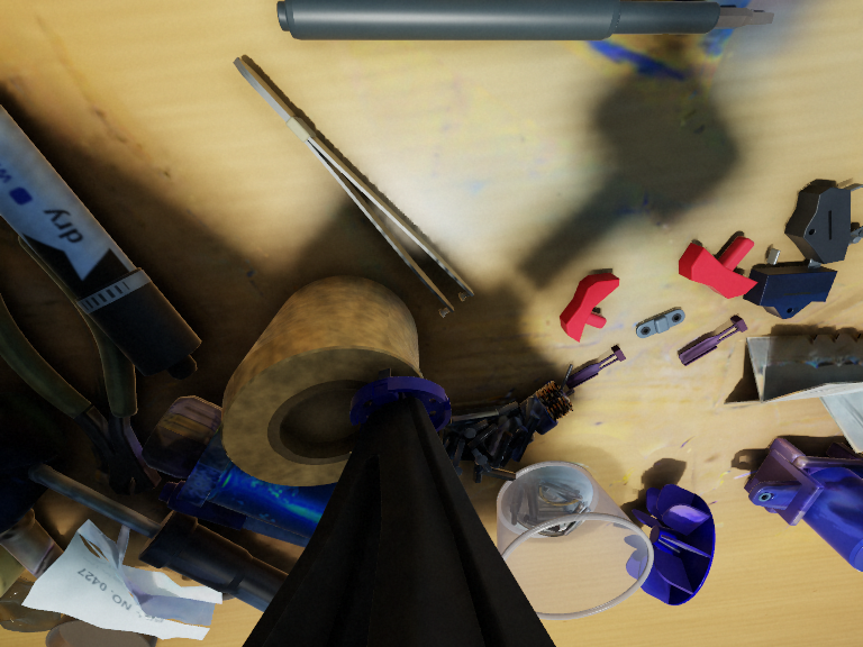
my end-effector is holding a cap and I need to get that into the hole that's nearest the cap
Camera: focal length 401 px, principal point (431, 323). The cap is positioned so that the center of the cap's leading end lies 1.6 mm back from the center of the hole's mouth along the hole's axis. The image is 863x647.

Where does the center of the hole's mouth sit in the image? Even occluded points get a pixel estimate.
(334, 425)
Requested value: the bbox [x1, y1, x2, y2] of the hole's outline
[279, 388, 384, 458]
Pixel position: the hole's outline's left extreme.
(281, 442)
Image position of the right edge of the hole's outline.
(383, 409)
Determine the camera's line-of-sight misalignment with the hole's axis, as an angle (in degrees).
51
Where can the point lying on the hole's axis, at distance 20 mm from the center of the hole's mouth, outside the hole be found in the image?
(345, 486)
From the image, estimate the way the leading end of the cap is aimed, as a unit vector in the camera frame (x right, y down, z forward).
[-0.07, -0.72, 0.69]
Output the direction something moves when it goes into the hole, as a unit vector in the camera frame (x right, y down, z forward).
[-0.33, -0.59, 0.74]
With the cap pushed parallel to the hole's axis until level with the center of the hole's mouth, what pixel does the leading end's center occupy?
(398, 386)
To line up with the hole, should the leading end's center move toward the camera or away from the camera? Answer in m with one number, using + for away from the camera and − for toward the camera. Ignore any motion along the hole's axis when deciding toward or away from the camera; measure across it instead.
0.0078
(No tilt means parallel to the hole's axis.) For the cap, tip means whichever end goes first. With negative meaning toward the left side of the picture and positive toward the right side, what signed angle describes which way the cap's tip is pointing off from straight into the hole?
+15°
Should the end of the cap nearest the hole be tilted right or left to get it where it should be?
left
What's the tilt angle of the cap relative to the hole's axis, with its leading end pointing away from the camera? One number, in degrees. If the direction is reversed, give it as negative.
-7
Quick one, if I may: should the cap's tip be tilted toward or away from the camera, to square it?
Away
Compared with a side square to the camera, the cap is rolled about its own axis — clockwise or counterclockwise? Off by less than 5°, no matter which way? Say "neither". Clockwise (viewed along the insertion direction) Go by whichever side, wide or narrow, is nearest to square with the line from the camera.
counterclockwise
